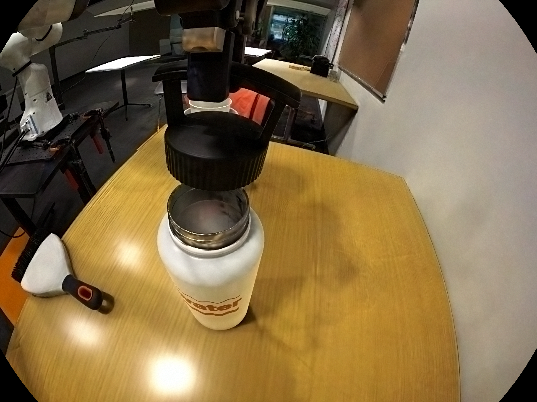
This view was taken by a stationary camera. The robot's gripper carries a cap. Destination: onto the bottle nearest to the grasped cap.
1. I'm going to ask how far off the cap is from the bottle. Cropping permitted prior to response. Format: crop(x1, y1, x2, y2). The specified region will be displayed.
crop(130, 100, 320, 290)
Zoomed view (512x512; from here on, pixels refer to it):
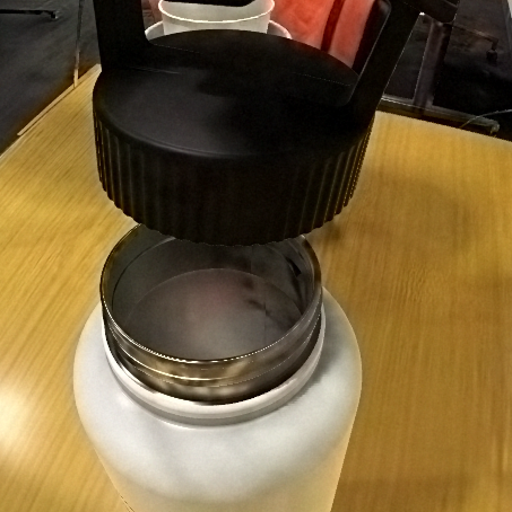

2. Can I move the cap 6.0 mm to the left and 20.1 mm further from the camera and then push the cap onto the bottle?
No. That move goes the wrong way. Tilt the cap's top 3.9 degrees to the left, pivoting on its bottom. Move the cap 6.0 mm to the left and 20.1 mm nearer to the camera. Then push it straight on.

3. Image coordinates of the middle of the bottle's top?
(209,271)

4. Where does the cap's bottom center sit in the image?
(228,159)

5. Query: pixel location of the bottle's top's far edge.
(208,200)

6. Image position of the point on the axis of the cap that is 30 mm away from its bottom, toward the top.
(238,54)

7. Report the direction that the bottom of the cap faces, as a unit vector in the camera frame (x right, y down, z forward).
[-0.22, 0.69, 0.68]

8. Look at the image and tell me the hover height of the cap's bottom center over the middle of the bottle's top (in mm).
20.7 mm

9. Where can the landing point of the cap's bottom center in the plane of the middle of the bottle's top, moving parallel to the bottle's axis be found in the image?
(229,219)

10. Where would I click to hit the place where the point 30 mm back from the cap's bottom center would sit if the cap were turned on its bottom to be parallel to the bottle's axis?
(230,53)
